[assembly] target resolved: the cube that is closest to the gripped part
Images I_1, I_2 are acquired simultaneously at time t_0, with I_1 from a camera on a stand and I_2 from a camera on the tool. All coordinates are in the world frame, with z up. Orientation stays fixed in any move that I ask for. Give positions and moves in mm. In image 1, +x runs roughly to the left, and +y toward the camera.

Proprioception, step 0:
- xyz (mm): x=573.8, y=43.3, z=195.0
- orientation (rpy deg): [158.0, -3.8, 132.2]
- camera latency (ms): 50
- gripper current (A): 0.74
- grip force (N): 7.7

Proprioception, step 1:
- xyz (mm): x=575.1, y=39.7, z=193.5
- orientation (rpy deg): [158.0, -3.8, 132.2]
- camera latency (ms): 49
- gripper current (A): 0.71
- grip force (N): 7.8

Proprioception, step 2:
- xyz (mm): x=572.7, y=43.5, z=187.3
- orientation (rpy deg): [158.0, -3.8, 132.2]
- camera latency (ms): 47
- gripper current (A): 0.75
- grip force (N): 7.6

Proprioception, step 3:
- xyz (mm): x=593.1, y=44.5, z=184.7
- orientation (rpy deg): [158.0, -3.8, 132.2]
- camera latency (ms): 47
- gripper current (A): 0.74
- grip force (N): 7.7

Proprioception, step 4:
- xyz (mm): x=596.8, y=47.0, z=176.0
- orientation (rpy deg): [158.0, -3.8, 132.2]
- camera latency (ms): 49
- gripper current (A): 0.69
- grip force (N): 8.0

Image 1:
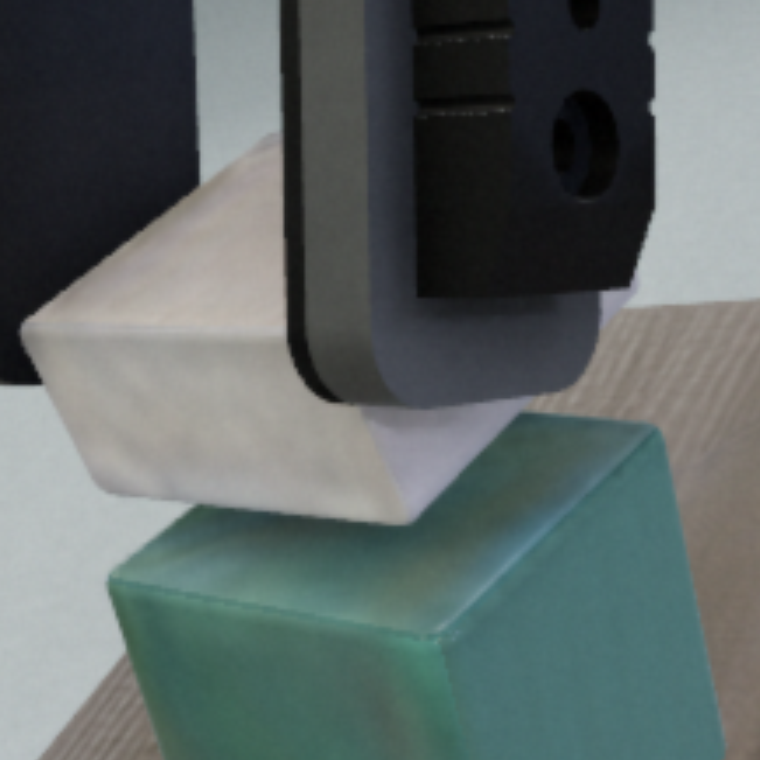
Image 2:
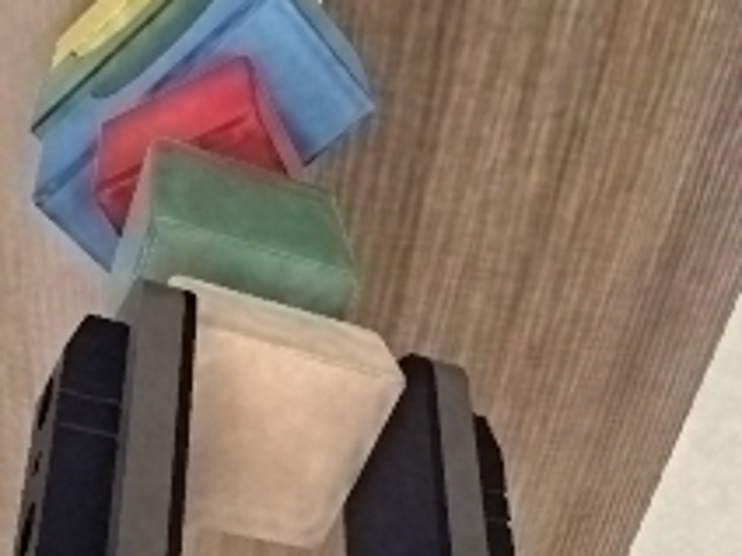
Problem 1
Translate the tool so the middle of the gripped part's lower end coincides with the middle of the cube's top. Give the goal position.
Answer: x=598.0, y=52.5, z=170.9
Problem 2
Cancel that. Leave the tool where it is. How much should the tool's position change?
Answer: x=0.0, y=0.0, z=0.0
